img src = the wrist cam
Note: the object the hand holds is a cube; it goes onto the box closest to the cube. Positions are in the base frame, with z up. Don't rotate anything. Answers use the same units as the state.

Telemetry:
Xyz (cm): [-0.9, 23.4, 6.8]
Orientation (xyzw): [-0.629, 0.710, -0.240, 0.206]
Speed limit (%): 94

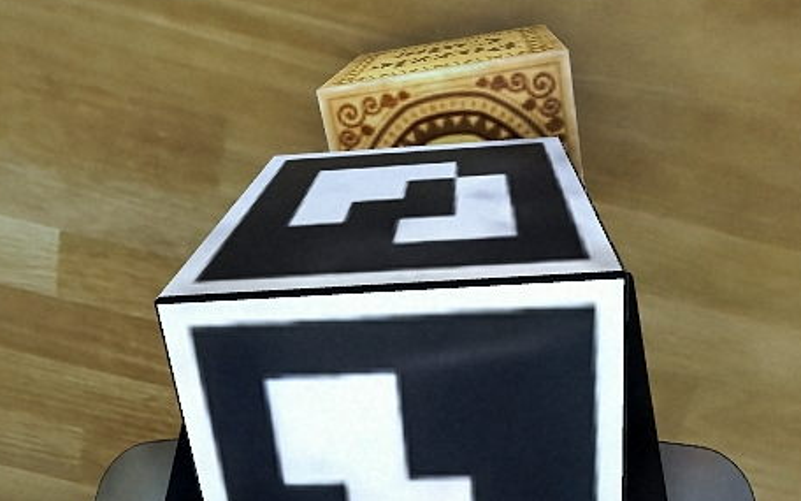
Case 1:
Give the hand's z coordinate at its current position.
6.8
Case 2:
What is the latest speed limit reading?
94%
